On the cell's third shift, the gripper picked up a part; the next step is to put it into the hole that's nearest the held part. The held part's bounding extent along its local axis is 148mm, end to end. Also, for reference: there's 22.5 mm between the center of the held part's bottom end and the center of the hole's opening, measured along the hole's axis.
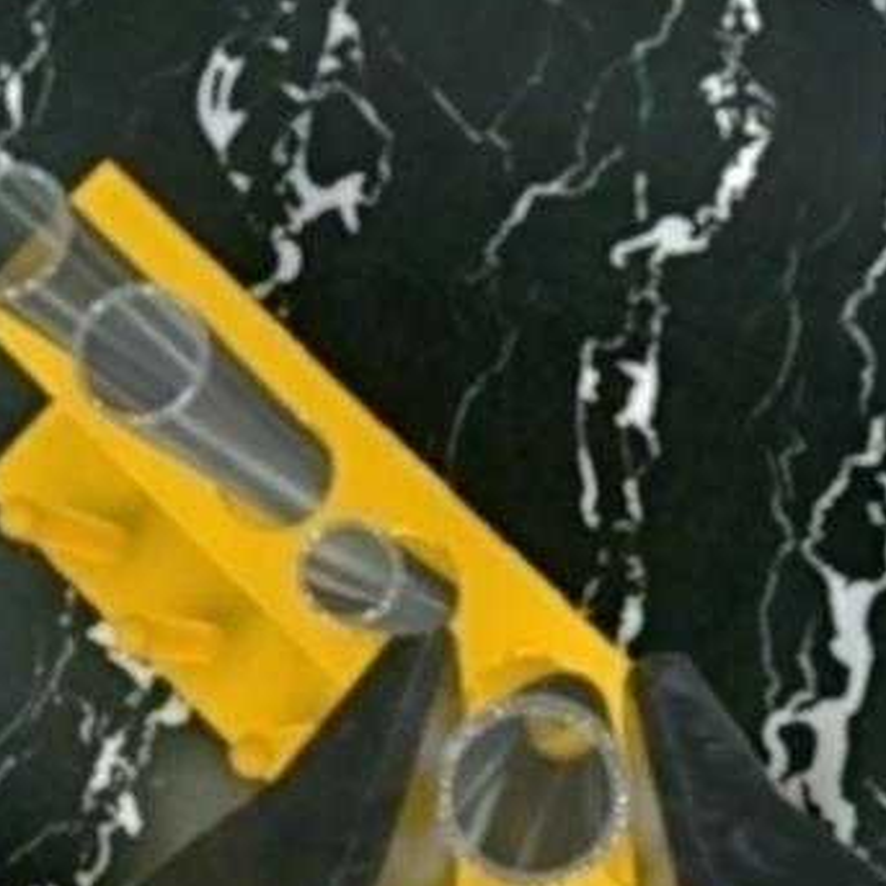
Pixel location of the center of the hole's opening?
(528, 714)
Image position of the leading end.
(564, 715)
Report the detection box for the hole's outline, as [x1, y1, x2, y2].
[466, 652, 590, 776]
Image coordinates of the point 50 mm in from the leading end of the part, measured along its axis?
(558, 730)
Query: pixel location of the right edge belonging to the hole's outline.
(590, 715)
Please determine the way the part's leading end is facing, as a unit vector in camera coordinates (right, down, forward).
[-0.03, 0.08, 1.00]
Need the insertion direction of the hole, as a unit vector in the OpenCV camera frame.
[-0.04, 0.10, 0.99]
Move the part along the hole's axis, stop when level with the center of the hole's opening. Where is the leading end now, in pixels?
(566, 712)
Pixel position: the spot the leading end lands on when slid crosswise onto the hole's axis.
(523, 717)
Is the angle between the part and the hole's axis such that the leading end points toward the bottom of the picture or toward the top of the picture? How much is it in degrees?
Up, 1°
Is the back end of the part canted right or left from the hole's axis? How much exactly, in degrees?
0°
